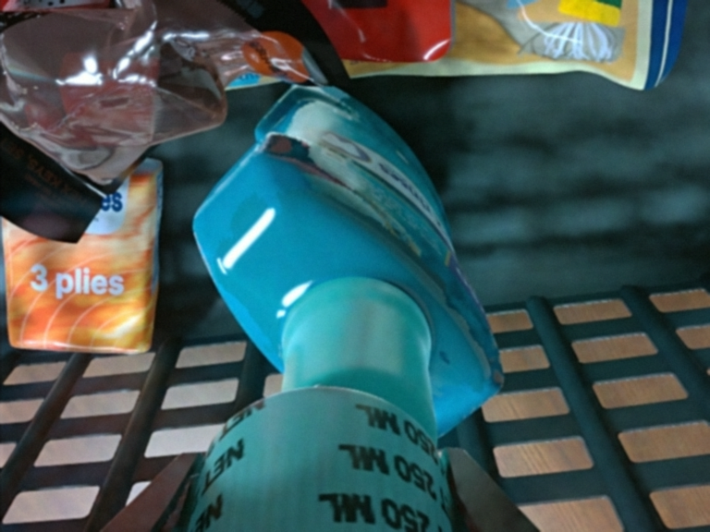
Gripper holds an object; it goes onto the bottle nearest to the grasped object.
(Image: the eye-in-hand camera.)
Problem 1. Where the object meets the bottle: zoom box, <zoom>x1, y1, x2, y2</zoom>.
<zoom>140, 142, 530, 532</zoom>
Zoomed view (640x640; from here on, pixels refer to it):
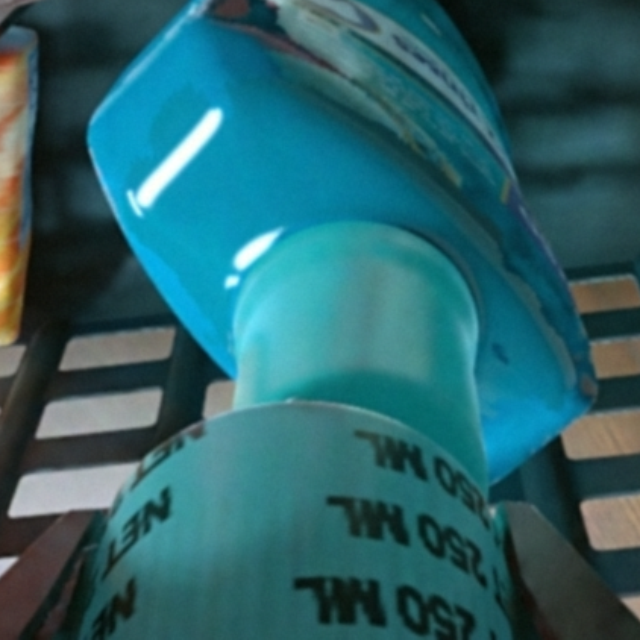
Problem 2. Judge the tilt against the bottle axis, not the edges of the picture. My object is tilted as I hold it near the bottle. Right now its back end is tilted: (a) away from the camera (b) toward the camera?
a
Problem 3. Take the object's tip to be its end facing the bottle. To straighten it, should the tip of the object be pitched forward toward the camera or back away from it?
The tip should be pitched back away from the camera.
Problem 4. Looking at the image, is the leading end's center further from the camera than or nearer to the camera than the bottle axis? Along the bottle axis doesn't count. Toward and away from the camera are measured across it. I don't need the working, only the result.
further
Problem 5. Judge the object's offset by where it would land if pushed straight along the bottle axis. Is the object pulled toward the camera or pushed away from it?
pushed
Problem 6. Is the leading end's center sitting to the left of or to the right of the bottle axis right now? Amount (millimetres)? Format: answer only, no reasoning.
left, 4.6 mm
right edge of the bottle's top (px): (489,499)
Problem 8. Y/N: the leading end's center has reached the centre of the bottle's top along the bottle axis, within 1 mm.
no
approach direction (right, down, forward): [0.00, -0.39, 0.92]
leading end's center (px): (301,549)
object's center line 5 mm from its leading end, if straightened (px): (298,591)
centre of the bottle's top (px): (355,495)
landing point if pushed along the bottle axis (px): (304,507)
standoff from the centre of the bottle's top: 5.6 mm
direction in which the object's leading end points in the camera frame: [-0.02, -0.45, 0.89]
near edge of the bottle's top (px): (360,380)
